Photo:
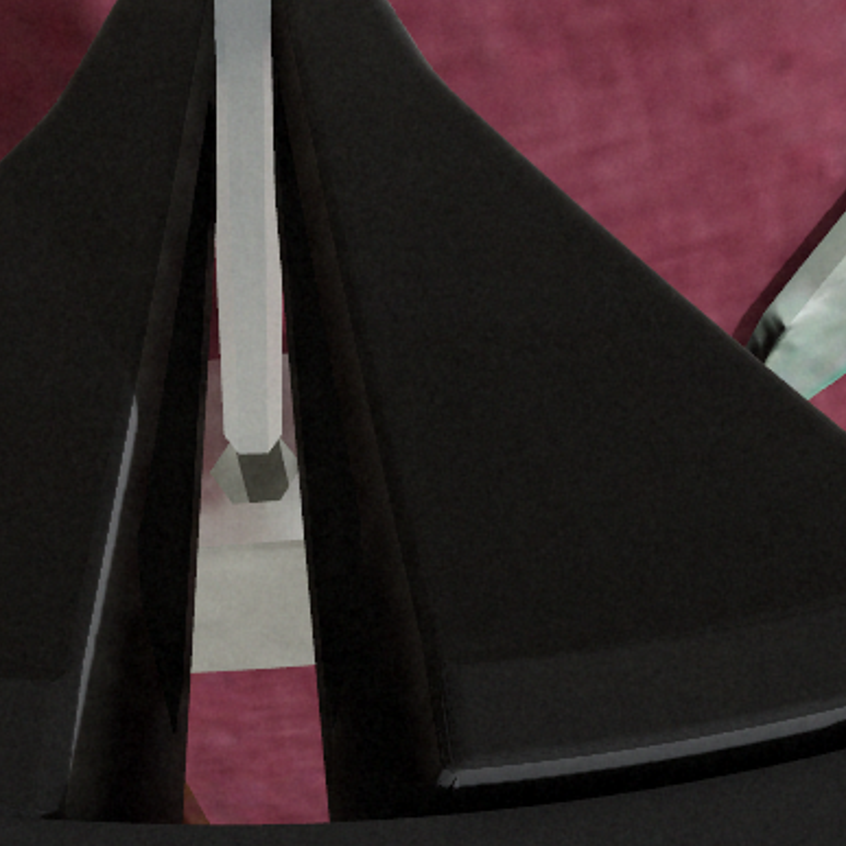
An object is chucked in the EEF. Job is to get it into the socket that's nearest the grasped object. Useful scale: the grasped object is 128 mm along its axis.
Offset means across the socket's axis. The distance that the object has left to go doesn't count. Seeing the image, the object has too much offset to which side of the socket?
The right

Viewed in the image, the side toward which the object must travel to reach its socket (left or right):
Left

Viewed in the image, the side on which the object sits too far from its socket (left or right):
Right

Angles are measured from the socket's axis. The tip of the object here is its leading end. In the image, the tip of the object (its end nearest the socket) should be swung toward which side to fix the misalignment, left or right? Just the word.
right

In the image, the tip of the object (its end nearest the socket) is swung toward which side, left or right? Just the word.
left
